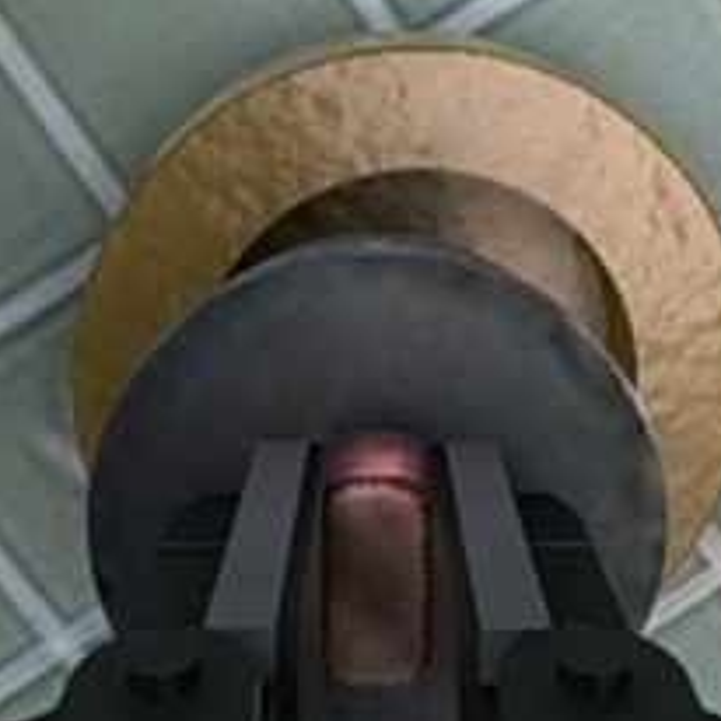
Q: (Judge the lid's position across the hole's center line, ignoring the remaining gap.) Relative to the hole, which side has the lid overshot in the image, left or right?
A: Left
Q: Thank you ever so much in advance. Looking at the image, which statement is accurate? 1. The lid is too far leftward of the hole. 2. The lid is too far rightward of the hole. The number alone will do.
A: 1
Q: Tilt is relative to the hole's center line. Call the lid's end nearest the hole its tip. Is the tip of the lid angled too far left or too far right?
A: Too far right
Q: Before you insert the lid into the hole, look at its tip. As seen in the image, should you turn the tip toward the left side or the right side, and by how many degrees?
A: The left side, 4 degrees
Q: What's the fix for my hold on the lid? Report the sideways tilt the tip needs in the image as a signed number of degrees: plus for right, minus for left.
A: -4°
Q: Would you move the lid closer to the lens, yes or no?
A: No
